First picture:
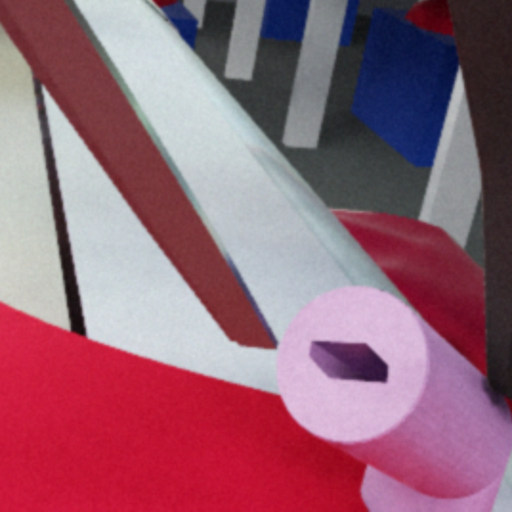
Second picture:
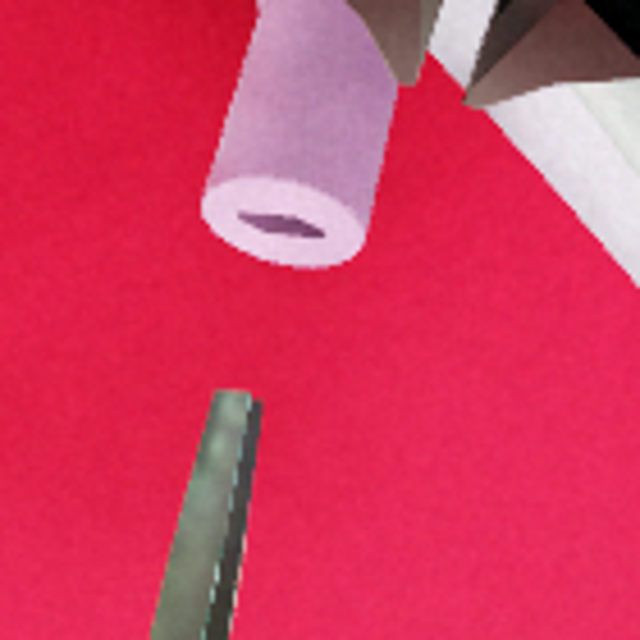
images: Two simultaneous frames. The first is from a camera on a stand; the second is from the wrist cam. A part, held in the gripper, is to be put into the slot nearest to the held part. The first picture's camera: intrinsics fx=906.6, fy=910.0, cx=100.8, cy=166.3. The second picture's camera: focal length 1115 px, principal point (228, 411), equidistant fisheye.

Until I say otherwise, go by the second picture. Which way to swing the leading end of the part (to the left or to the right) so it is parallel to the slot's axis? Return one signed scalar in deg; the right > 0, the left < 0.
2
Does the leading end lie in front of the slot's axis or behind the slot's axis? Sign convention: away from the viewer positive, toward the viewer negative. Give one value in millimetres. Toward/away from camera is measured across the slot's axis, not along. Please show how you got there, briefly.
The second picture: leading end at (239, 394), slot at (282, 225)
The first picture: leading end at (254, 343), slot at (347, 361)
Let g be the gap along the axis, d the offset away from the second picture's camera, and s the offset to the right in the second picture
s ≈ 0.3 mm
In the second picture it looks 23.2 mm out along the axis: 0.87 g + 0.49 d = 23.2
In the first picture it looks 4.9 mm across the axis (down is positive): 0.98 d - 0.2 s = 4.9
Solving: g = 23.8 mm, d = 5.1 mm
Answer: 5.1
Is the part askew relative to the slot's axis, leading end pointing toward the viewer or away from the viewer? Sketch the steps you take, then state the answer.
If it were straight, the part would be seen about 70° from end-on
It's seen about 56° from end-on
Its back end leans 70 - 56 = 14° toward the viewer, so its leading end points away from the viewer
Answer: Away
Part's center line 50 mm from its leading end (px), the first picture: (69, 63)
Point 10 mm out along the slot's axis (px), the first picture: (317, 339)
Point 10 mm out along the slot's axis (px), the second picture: (265, 288)
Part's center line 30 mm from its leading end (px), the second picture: (197, 598)
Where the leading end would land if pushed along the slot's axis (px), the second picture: (279, 242)
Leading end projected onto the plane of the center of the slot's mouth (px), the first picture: (334, 393)
